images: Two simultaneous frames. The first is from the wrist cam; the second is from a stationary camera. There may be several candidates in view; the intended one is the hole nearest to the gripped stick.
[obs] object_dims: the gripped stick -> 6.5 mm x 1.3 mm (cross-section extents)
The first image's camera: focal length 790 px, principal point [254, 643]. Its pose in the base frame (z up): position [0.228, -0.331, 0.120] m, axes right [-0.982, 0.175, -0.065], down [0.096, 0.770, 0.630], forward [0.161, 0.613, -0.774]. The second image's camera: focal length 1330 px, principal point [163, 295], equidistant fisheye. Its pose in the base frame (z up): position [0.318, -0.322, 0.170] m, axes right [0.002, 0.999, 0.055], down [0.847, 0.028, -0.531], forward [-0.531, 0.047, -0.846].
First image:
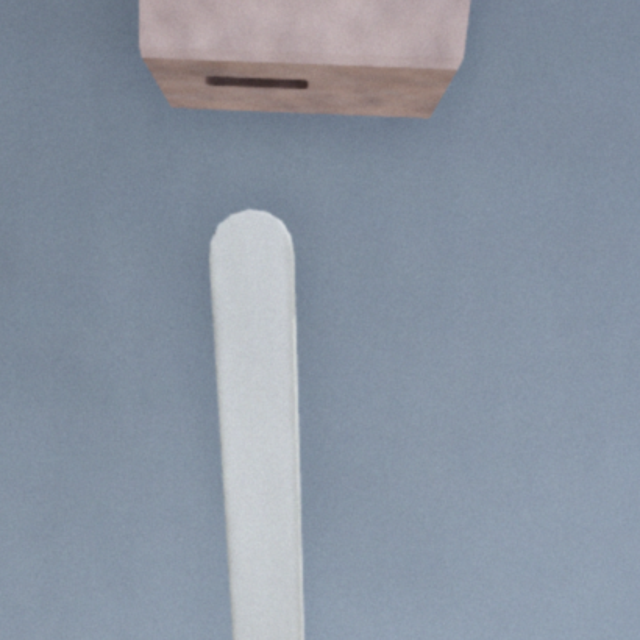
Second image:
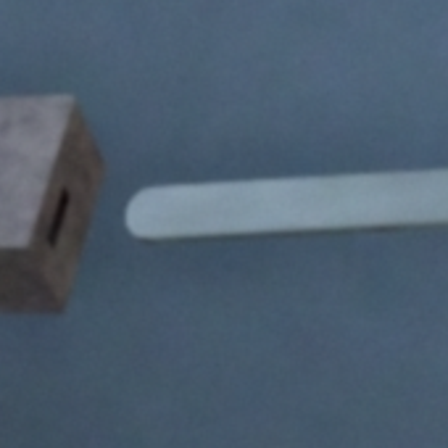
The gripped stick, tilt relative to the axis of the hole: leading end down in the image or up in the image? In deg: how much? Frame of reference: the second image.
Down, 4°
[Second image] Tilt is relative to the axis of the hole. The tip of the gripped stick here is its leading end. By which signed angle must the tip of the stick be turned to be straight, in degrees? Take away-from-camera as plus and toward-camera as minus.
+4°
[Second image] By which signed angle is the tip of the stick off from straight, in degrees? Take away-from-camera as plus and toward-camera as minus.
-4°
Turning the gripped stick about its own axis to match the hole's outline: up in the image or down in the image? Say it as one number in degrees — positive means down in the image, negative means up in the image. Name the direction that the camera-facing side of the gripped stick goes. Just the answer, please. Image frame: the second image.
-9
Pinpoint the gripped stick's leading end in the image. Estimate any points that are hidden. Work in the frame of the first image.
[249, 210]
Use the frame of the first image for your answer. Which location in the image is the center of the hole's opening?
[256, 82]
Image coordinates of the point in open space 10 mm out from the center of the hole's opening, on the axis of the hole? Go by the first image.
[249, 238]
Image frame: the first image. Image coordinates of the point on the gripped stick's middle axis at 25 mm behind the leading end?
[263, 536]
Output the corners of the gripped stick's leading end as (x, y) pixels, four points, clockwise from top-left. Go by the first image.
[211, 212], [284, 206], [287, 208], [215, 214]
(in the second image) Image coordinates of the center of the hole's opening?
[58, 217]
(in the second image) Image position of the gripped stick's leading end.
[127, 216]
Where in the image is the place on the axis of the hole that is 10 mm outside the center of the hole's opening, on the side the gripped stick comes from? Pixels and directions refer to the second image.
[144, 218]
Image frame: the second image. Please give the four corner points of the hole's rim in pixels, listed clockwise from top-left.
[63, 184], [69, 197], [53, 251], [47, 239]
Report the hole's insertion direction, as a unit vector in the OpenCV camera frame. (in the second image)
[-0.95, -0.03, 0.32]
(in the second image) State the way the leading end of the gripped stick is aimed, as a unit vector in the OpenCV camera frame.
[-0.97, 0.04, 0.26]
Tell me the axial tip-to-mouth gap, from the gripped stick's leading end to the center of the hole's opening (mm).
8.1 mm
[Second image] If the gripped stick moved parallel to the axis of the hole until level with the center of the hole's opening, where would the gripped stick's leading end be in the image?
[57, 216]
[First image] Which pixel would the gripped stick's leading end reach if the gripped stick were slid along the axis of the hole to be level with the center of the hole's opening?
[254, 81]
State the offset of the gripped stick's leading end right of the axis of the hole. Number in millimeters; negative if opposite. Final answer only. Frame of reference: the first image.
-0.1
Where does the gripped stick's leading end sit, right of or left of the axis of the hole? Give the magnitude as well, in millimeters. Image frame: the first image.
Left, 0.1 mm
